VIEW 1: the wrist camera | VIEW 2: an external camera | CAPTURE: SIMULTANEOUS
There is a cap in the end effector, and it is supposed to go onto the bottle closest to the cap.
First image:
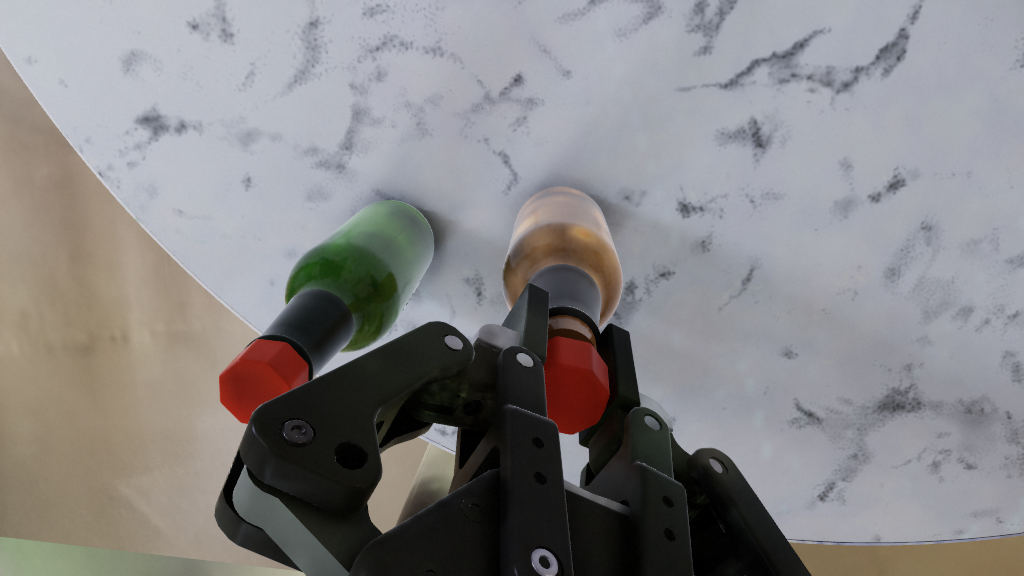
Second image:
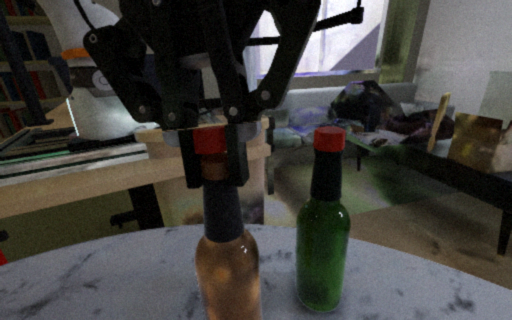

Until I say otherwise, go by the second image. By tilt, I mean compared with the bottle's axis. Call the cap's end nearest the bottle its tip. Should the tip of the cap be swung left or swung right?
It should be swung left.
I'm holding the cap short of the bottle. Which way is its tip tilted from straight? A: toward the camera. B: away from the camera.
A
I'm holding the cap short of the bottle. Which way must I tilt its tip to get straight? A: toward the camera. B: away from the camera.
B
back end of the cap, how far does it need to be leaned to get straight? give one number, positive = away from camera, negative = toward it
-8°
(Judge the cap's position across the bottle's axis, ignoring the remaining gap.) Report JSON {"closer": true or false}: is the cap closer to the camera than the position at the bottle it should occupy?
{"closer": false}
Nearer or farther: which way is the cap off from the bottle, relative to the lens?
Farther
